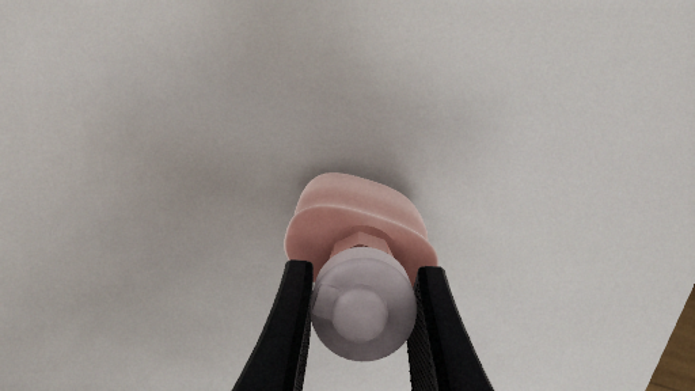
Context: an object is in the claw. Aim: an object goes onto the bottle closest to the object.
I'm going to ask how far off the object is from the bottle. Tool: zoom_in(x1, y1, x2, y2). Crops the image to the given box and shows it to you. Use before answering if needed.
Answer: zoom_in(280, 210, 440, 370)
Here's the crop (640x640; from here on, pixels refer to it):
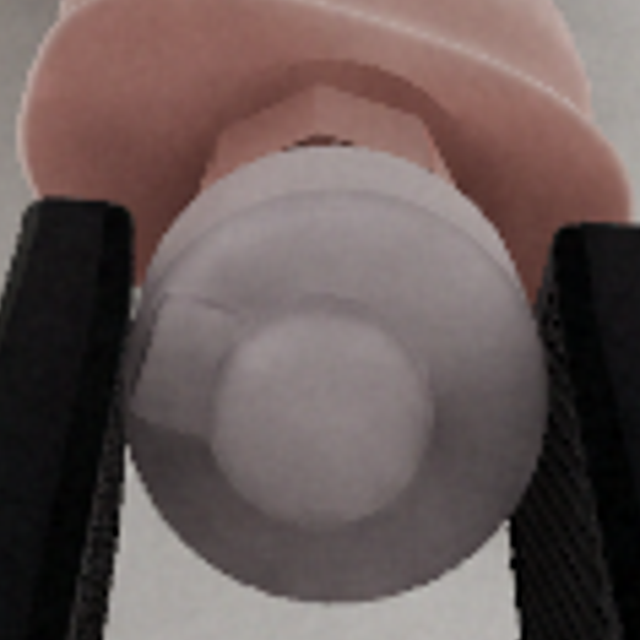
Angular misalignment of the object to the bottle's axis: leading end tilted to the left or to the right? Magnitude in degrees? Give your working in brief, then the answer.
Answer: Leading end at (331, 331)
10 mm back along its center line: (333, 380)
If it were straight, that would be at (332, 389)
The difference has a component of 1.6 px to the right
At about 16.49 px/mm, that's 1.6 / 16.49 = 0.1 mm
Its back end leans asin(0.1 / 10) = 1° that way, so its leading end points to the left
Answer: 1° left
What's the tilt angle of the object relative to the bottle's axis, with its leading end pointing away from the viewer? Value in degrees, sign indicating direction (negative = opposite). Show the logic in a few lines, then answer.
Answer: Leading end at (331, 331)
10 mm back along its center line: (333, 380)
If it were straight, that would be at (332, 389)
The difference has a component of 9.2 px toward the viewer
At about 15.66 px/mm, that's 9.2 / 15.66 = 0.6 mm
Its back end leans asin(0.6 / 10) = 3° that way, so its leading end points away from the viewer
Answer: 3
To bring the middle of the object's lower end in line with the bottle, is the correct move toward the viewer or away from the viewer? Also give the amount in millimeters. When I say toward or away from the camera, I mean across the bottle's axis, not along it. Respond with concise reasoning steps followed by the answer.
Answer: Leading end at (331, 331), bottle at (330, 281)
Gap along the axis ≈ 1.0 mm
Pushed straight on, it lands at (331, 326)
Its miss has a component of 44.6 px away from the viewer
Scale that way ≈ 14.56 px/mm
Offset = 44.6 / 14.56 = 3.1 mm
Answer: 3.1 mm toward
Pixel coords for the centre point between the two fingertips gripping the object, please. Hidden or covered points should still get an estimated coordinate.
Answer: (331, 288)
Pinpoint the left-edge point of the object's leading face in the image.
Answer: (137, 334)
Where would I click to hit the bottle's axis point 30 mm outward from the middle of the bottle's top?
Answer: (333, 472)
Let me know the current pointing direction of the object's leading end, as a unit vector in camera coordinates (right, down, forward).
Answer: [0.01, -0.11, 0.99]
